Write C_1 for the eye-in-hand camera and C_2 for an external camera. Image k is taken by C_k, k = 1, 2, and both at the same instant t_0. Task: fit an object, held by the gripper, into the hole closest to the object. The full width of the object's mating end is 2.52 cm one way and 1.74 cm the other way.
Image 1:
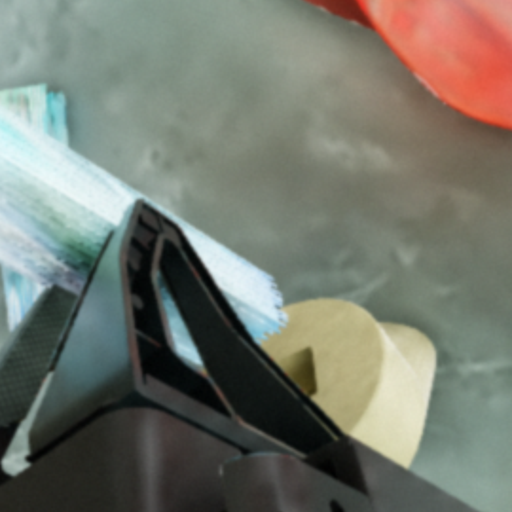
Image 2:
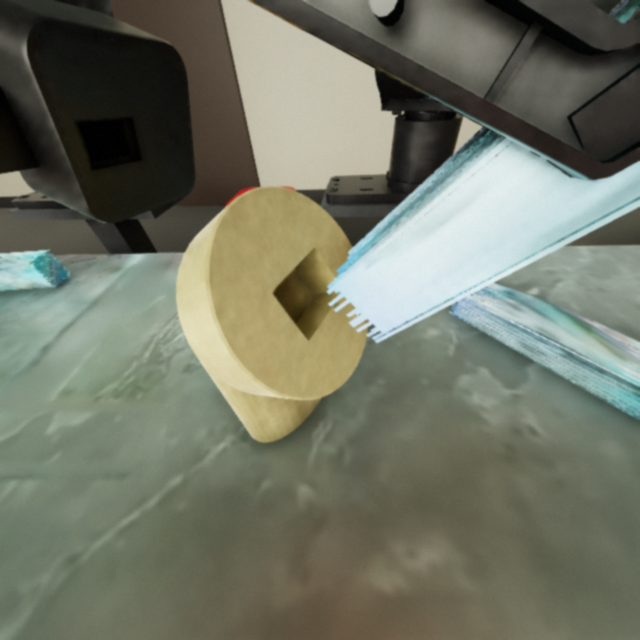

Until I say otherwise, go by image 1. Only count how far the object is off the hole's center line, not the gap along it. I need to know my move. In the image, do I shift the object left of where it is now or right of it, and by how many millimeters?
Left of it, 5.7 mm
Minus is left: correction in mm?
-5.7 mm
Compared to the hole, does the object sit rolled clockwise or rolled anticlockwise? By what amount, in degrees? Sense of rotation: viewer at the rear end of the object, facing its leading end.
0 degrees
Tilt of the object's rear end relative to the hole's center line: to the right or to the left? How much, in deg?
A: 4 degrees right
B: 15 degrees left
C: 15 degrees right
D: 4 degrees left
B
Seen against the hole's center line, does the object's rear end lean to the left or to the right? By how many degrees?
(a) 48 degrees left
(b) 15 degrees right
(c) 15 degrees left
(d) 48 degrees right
c
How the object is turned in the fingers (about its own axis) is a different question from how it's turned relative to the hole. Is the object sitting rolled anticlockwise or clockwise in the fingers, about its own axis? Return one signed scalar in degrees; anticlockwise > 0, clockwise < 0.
0
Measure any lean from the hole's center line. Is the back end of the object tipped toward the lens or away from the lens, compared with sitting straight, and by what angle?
Toward the lens, 12°
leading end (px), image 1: [249, 328]
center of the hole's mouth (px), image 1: [272, 387]
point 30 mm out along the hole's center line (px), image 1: [210, 316]
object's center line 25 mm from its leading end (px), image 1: [184, 292]
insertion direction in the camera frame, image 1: [0.61, 0.72, 0.34]
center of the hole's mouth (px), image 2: [312, 291]
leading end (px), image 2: [359, 293]
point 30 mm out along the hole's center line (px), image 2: [397, 265]
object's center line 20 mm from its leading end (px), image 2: [425, 243]
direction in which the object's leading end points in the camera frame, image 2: [-0.59, 0.45, 0.67]
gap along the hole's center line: 19.8 mm
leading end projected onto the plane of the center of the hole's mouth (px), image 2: [307, 305]
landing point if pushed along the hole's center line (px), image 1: [288, 375]
